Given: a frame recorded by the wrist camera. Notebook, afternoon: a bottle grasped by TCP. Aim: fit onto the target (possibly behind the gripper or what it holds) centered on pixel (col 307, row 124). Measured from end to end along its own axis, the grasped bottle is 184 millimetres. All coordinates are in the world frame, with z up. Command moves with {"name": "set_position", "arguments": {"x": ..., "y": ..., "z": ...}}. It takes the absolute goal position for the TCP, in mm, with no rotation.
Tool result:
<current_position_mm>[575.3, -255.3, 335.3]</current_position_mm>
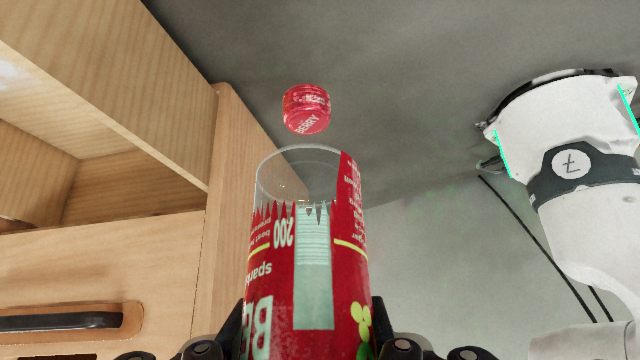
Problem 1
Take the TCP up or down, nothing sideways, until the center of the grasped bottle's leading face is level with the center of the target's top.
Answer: {"name": "set_position", "arguments": {"x": 575.3, "y": -255.3, "z": 303.1}}
